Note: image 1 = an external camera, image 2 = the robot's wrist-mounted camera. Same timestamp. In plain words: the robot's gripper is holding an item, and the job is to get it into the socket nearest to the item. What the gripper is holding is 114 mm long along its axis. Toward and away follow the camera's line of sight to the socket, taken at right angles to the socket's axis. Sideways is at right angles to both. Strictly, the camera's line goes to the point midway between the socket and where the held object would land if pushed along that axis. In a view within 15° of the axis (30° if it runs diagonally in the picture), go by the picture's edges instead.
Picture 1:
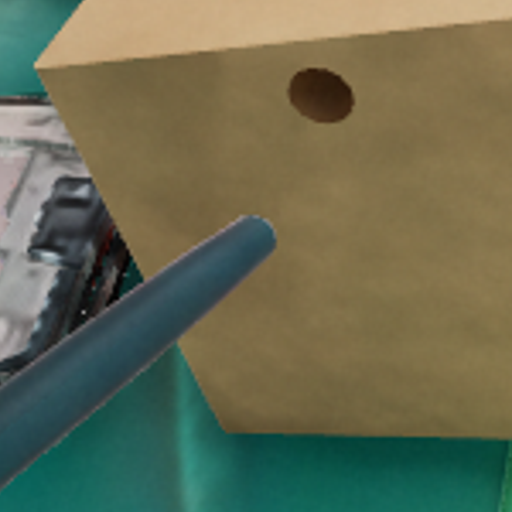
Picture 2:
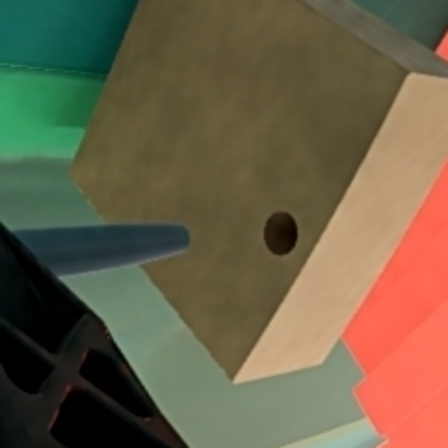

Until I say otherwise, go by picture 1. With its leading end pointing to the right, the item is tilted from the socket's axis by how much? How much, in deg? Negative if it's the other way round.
18
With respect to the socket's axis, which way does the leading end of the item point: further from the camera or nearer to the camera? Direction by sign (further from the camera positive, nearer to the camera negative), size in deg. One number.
8
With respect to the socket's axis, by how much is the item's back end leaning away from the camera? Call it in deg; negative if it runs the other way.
-8
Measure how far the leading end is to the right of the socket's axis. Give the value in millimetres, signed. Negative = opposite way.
0.2
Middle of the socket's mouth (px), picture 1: [320, 96]
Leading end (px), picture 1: [261, 232]
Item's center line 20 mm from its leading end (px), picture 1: [148, 320]
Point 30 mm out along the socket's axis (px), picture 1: [244, 263]
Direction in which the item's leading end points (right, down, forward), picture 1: [0.47, -0.40, 0.79]
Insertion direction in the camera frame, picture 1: [0.24, -0.65, 0.72]
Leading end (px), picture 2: [179, 238]
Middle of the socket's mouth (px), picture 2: [280, 233]
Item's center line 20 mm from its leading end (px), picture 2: [112, 246]
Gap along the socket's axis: 25.0 mm
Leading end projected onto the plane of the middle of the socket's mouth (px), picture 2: [279, 233]
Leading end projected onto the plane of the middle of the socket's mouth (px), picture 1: [322, 97]
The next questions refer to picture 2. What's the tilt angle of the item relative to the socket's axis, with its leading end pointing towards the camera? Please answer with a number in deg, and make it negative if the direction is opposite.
-20
